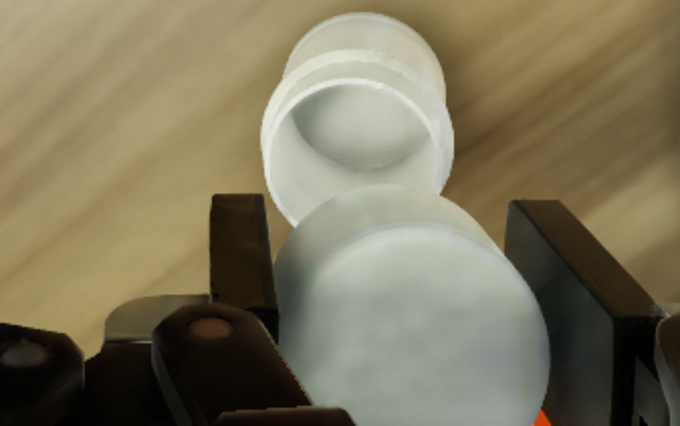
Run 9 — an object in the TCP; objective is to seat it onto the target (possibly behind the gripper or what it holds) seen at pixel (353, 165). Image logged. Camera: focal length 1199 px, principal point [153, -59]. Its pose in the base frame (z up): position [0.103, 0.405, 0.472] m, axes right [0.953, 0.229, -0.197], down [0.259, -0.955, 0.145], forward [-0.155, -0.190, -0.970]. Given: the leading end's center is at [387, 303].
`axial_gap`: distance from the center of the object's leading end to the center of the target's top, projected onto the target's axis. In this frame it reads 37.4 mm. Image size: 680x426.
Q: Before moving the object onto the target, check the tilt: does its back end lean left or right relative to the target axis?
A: Right
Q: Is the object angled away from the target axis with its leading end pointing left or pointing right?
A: Left
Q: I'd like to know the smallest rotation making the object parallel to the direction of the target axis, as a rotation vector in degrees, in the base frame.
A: [8, -9, 0]
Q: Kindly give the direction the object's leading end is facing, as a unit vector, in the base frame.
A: [-0.16, -0.13, -0.98]
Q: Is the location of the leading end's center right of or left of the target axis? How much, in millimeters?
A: Right, 6 mm
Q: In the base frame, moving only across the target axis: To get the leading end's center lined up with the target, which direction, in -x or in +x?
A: -x
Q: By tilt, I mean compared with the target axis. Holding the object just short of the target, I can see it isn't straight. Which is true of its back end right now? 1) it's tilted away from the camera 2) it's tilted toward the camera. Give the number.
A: 2
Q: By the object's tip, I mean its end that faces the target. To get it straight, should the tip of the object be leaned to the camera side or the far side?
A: Lean it 5.8° to the camera side.
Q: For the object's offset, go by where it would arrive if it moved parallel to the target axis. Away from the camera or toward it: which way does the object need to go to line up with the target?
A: toward
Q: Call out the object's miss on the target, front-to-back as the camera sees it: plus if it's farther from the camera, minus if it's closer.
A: +6 mm
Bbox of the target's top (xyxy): [263, 78, 444, 251]
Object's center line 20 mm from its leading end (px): [418, 364]
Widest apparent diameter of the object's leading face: 242 px
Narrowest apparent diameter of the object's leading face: 237 px
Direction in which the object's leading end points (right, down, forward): [0.01, -0.05, 1.00]
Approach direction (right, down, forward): [0.20, -0.15, 0.97]
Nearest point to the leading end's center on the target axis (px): [343, 256]
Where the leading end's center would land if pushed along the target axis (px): [388, 204]
